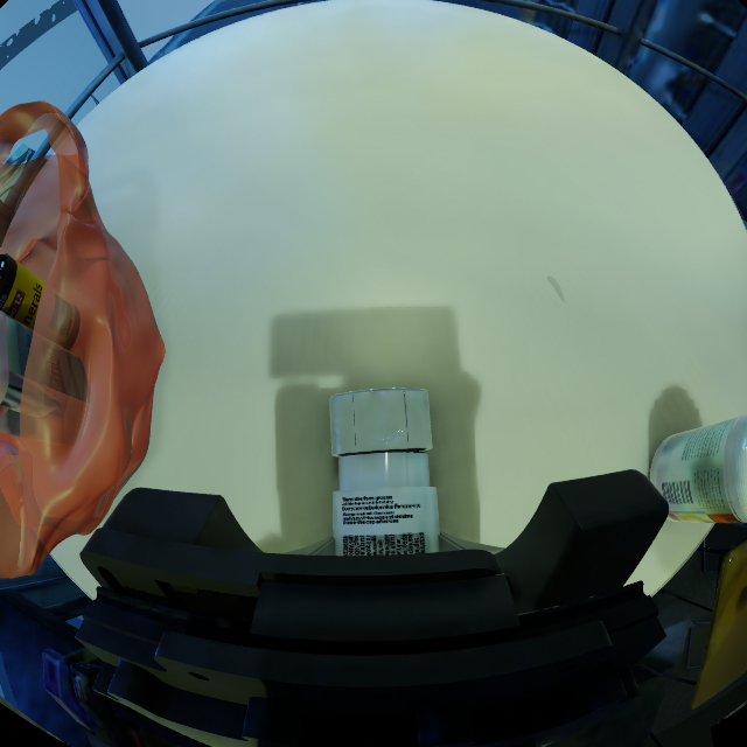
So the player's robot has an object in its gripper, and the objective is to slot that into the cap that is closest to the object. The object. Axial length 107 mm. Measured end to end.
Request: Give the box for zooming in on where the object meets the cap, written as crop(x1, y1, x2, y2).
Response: crop(310, 400, 470, 560)
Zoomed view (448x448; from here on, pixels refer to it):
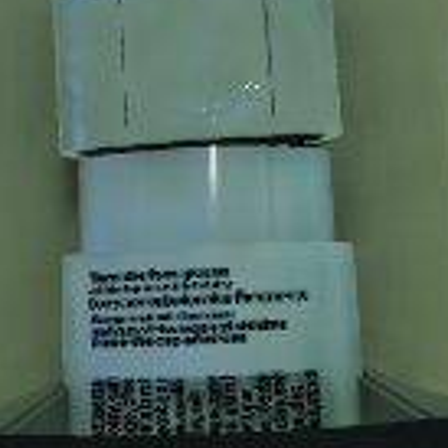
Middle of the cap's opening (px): (201, 146)
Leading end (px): (204, 164)
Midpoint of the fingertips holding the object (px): (207, 394)
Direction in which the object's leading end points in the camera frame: [-0.03, -0.90, 0.43]
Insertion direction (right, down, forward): [-0.07, -0.95, 0.29]
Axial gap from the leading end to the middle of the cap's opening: 2.9 mm
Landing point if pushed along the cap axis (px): (203, 146)
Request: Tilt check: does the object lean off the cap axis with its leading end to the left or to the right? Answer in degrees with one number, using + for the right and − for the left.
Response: +1
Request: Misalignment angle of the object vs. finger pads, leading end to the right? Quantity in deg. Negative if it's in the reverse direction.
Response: 0
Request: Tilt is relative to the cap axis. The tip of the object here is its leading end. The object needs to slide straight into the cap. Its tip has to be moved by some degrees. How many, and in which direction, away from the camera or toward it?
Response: 9 degrees, toward the camera.
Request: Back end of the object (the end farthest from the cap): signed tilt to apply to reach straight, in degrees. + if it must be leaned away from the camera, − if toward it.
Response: 9°
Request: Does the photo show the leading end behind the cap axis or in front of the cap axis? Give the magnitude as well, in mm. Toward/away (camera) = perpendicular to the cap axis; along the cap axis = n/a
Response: Can't tell exactly from this view: probably between 4.0 mm in front and 25.0 mm behind. A closer look or another angle would help.
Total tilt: 9°
